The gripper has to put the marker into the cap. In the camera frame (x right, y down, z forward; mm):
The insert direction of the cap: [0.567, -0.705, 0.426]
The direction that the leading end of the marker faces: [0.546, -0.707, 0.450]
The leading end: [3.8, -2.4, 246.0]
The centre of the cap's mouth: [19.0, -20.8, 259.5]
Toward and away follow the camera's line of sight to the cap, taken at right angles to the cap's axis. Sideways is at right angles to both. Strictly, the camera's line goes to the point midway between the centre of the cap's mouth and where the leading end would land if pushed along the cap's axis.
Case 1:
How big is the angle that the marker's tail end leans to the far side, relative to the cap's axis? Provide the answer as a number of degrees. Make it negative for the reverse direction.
-1.5
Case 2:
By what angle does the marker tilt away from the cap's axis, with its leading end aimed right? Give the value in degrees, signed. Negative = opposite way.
-1.0
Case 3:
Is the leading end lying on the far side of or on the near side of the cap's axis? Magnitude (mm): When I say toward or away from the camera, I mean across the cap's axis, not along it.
near side, 2 mm
